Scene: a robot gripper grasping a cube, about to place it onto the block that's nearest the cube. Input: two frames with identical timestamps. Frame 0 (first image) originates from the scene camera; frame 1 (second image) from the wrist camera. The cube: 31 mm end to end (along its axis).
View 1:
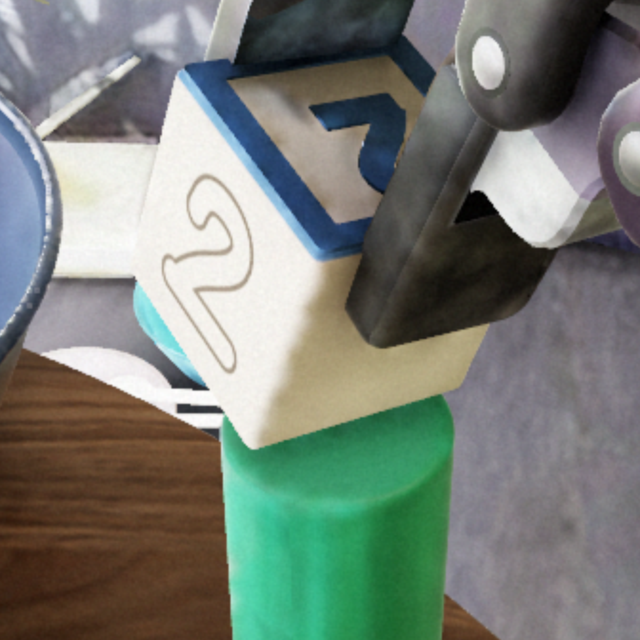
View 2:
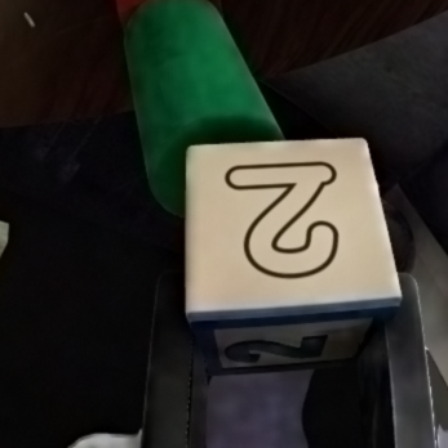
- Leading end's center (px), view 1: (294, 329)
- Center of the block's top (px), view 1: (337, 420)
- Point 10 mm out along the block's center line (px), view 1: (336, 358)
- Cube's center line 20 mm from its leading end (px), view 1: (337, 208)
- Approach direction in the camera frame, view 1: [0.00, 0.75, 0.67]
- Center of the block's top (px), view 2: (221, 172)
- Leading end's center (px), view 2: (274, 190)
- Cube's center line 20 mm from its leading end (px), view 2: (284, 286)
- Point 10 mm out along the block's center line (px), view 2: (233, 207)
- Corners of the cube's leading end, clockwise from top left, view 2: (185, 143), (366, 135), (342, 227), (201, 235)
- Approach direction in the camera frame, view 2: [-0.32, -0.66, 0.68]
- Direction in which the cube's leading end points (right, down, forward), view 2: [-0.10, -0.82, 0.57]
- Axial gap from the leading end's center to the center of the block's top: 8.8 mm
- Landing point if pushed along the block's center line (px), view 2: (261, 161)
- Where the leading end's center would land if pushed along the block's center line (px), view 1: (296, 384)
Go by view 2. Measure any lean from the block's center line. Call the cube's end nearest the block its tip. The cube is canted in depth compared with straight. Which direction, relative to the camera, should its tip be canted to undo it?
Away from the camera
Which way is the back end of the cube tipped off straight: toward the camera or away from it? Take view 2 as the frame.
The back end is tipped away from the camera.
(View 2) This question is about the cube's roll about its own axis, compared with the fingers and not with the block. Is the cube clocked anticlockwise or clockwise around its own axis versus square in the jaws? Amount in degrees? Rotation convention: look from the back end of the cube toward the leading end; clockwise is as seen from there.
Anticlockwise, 1°
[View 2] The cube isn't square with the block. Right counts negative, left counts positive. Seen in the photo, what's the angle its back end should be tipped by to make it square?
-15°
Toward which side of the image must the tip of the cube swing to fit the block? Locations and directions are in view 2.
Left
